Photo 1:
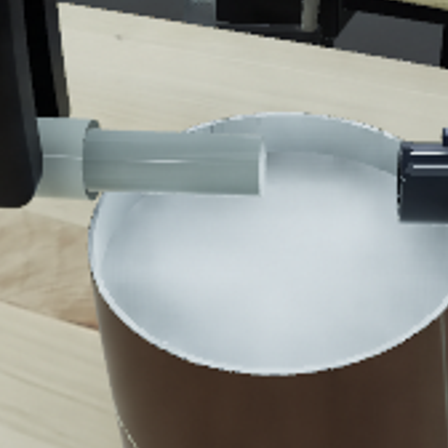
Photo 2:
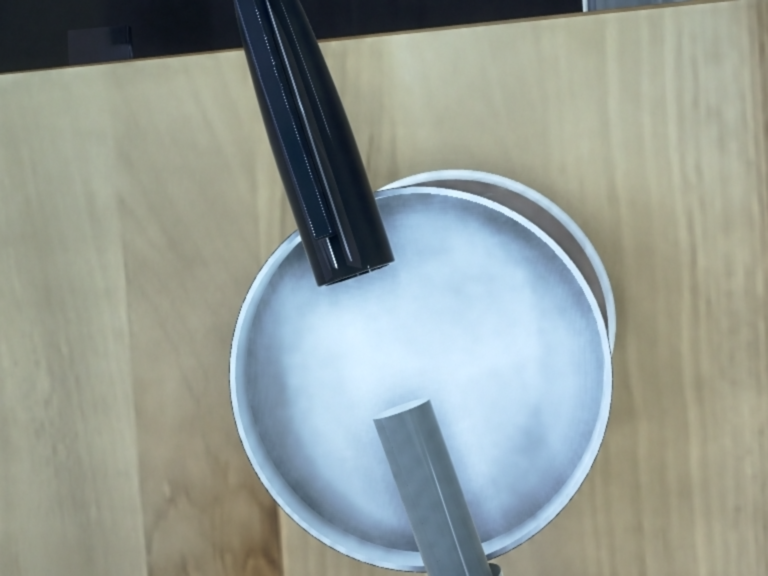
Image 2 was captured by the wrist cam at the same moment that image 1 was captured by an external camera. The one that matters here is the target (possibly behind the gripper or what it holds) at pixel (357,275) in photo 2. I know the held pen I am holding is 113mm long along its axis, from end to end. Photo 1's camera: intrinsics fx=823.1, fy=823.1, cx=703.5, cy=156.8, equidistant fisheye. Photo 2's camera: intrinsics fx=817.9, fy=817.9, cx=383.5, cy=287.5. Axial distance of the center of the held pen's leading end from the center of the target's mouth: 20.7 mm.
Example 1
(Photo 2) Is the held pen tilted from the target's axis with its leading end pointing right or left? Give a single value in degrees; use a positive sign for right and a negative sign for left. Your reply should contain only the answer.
-0.9
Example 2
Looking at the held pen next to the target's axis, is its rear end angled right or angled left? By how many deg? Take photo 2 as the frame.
Right, 0.9 degrees
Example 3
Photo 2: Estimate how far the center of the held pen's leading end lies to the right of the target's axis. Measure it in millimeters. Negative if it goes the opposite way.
0
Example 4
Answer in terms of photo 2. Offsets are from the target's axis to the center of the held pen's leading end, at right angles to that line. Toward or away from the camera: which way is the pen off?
Toward the camera
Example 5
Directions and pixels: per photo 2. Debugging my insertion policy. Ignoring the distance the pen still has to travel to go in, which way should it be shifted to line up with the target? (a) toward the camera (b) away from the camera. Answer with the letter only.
b
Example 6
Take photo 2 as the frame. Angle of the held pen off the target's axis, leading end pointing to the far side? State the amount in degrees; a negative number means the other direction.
1.0
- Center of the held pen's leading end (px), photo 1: (262, 166)
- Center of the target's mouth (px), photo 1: (398, 182)
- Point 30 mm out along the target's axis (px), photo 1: (204, 176)
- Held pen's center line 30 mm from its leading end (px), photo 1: (73, 159)
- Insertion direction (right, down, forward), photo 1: [0.91, 0.03, 0.41]
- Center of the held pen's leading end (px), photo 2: (401, 408)
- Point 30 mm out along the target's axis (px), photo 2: (420, 464)
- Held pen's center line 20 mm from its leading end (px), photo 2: (446, 537)
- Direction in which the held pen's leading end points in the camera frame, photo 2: [-0.33, -0.94, 0.03]
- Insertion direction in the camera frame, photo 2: [-0.32, -0.95, 0.01]
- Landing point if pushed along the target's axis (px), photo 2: (356, 274)
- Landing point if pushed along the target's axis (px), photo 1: (399, 170)
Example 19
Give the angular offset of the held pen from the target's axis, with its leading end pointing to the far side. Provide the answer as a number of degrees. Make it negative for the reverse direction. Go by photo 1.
1.3
